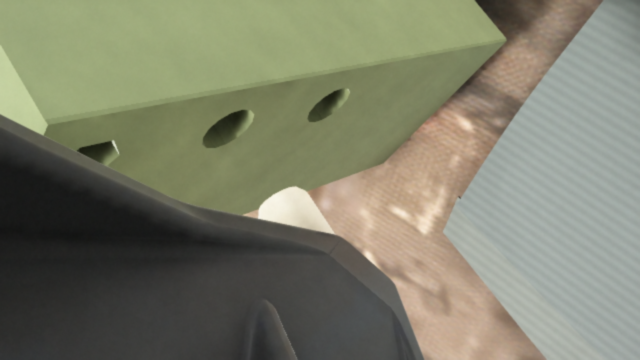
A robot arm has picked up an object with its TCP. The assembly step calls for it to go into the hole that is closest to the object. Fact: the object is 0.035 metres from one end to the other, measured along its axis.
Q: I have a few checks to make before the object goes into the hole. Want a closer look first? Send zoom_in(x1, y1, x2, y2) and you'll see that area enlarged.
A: zoom_in(120, 40, 330, 250)
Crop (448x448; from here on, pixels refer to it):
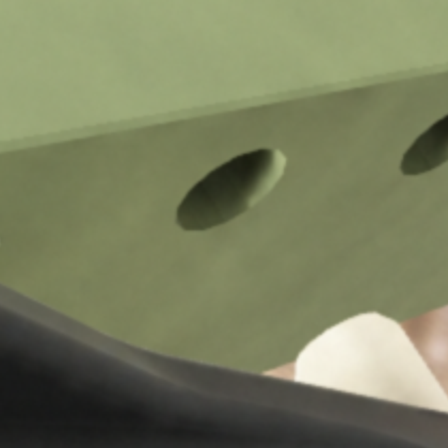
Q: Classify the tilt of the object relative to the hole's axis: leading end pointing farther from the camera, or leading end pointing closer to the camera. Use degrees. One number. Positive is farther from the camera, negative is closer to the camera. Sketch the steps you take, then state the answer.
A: If it were straight, the object would be seen about 75° from end-on
It's seen about 77° from end-on
Its tail end leans 77 - 75 = 2° farther from the camera, so its leading end points closer to the camera
Answer: -2
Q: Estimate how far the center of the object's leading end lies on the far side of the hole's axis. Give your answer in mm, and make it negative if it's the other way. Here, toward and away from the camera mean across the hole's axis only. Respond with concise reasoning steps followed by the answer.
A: Leading end at (333, 335), hole at (231, 190)
Gap along the axis ≈ 13.5 mm
Pushed straight in, it lands at (229, 180)
Its miss has a component of 9.5 px closer to the camera
Scale that way ≈ 5.44 px/mm
Offset = 9.5 / 5.44 = 1.7 mm
Answer: -1.7
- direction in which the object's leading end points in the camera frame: [-0.54, -0.81, 0.22]
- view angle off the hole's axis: 68°
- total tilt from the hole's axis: 2°
